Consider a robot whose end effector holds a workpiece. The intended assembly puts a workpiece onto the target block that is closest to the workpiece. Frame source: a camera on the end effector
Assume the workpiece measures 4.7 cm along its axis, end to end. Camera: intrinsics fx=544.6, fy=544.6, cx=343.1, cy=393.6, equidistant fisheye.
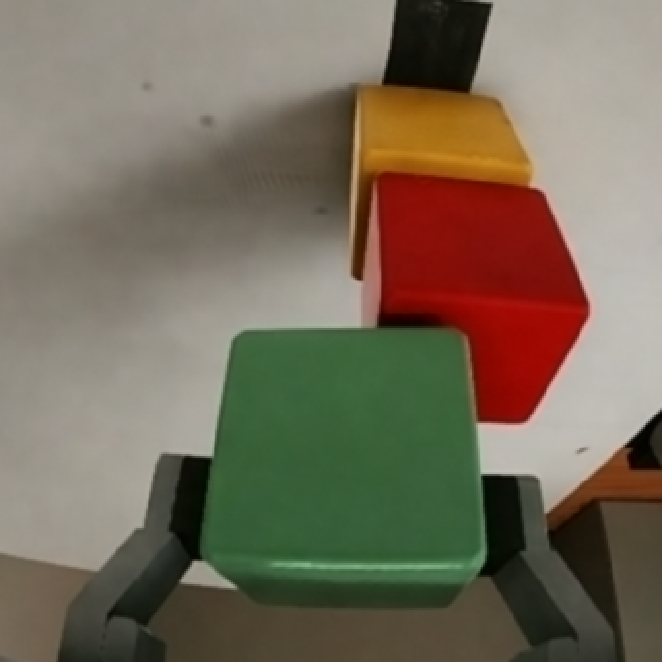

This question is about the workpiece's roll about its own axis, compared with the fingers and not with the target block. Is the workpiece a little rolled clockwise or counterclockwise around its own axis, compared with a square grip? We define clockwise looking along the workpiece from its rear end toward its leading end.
Counterclockwise
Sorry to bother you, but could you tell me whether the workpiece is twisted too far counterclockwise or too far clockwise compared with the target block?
Counterclockwise
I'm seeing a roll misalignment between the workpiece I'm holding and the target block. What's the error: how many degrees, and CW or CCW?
6° CCW
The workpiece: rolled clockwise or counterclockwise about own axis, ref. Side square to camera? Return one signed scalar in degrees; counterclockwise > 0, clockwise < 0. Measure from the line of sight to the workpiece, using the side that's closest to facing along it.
3
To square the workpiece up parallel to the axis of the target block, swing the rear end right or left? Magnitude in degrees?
Right, 2°
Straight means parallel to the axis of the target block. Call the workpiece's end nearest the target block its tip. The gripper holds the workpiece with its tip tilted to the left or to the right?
The tip is tilted to the right.
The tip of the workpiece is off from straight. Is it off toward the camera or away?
toward
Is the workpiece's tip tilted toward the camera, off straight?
Yes.
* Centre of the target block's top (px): (468,371)
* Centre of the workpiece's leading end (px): (353,387)
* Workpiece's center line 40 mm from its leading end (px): (348,556)
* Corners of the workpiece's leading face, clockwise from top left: (231,326), (467,324), (443,432), (270,432)
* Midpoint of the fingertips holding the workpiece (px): (349,473)
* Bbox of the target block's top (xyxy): [361, 292, 596, 427]
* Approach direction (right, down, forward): [0.01, -0.82, 0.57]
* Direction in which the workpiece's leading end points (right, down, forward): [0.03, -0.86, 0.51]
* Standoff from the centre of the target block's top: 2.3 mm
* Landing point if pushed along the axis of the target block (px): (353,379)
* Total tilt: 4°
